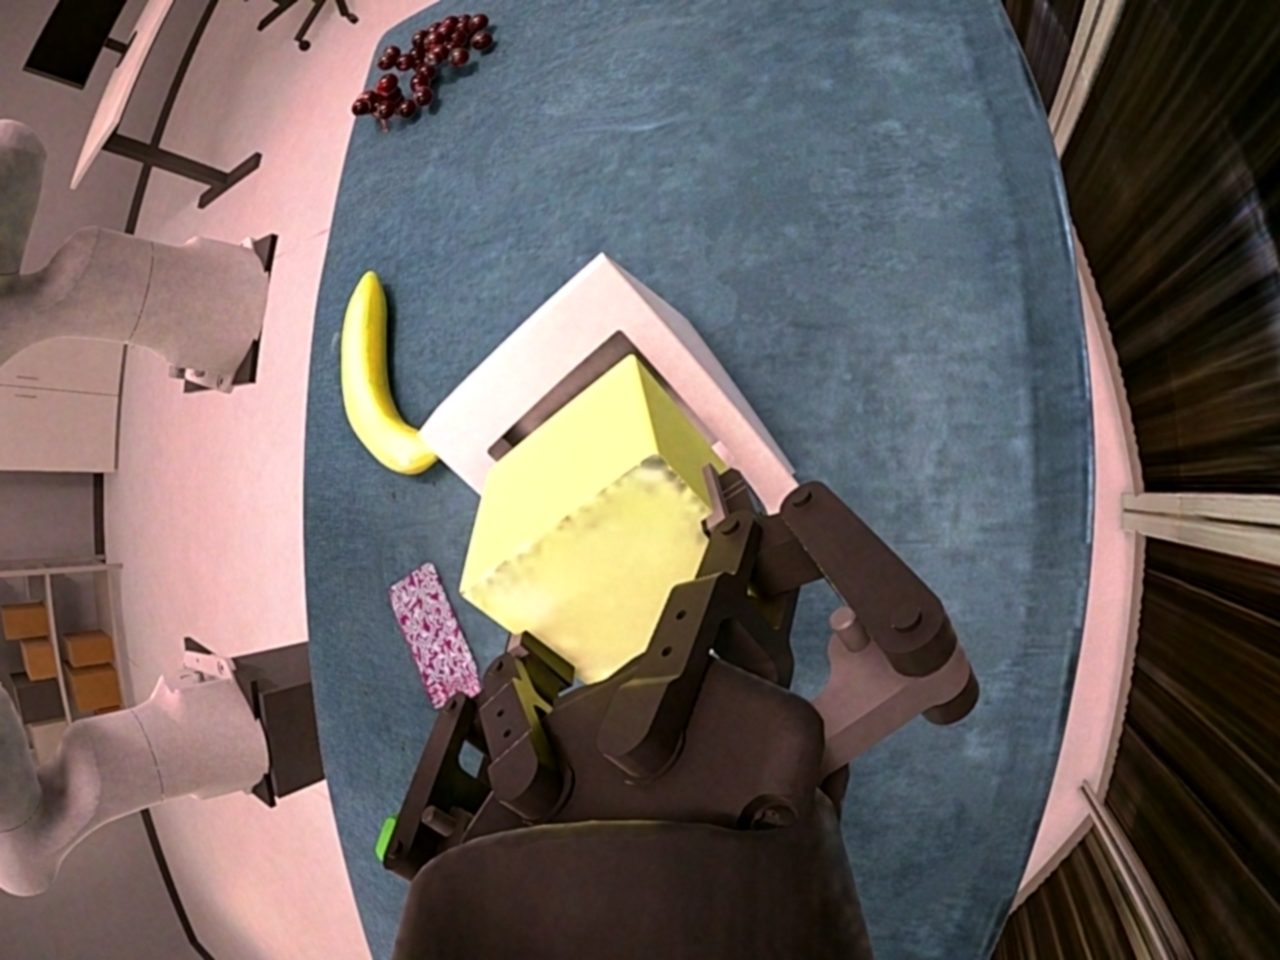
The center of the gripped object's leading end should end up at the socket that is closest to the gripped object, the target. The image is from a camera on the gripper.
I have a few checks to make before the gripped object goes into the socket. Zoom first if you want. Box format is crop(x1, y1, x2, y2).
crop(400, 300, 810, 710)
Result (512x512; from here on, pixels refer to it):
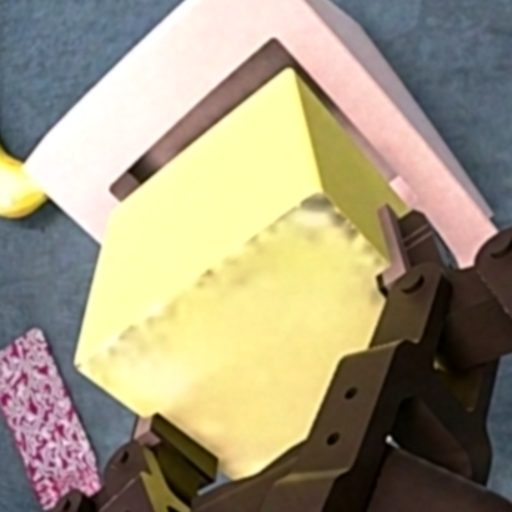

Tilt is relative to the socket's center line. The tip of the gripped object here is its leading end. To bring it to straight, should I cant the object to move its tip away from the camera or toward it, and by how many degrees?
Tip away from the camera, 7°

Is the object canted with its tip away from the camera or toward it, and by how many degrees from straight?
Tip toward the camera, 7°

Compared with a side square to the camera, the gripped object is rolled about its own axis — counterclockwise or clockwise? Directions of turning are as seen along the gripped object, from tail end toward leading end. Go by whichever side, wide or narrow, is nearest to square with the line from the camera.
Counterclockwise

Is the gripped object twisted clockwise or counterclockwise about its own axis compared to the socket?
Clockwise

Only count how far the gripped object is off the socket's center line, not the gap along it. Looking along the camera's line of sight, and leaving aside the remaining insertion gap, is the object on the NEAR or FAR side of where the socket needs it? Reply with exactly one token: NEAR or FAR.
FAR

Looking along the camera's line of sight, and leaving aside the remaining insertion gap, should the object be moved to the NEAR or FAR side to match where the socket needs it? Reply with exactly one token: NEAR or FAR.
NEAR

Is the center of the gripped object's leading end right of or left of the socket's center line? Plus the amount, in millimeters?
Right, 1.2 mm

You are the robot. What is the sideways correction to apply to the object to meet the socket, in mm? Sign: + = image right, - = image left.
-1.2 mm

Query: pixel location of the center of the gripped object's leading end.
(271, 220)

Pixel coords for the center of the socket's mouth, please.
(264, 193)

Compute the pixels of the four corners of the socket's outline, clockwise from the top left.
(105, 188), (274, 34), (419, 199), (257, 328)

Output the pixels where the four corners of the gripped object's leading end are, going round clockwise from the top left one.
(108, 210), (289, 65), (427, 229), (257, 343)

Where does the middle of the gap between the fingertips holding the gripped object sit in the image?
(289, 310)

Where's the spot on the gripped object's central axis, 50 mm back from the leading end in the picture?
(282, 324)

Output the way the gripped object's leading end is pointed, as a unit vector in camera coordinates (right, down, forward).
[-0.09, -0.52, 0.85]

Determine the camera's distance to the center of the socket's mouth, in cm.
23.3 cm

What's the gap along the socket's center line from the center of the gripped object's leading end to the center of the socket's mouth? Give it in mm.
13.7 mm

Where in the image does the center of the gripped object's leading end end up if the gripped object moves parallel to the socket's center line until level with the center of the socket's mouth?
(269, 202)

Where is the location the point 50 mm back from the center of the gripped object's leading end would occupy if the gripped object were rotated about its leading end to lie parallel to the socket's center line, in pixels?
(281, 304)

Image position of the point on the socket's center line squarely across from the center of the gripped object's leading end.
(266, 210)
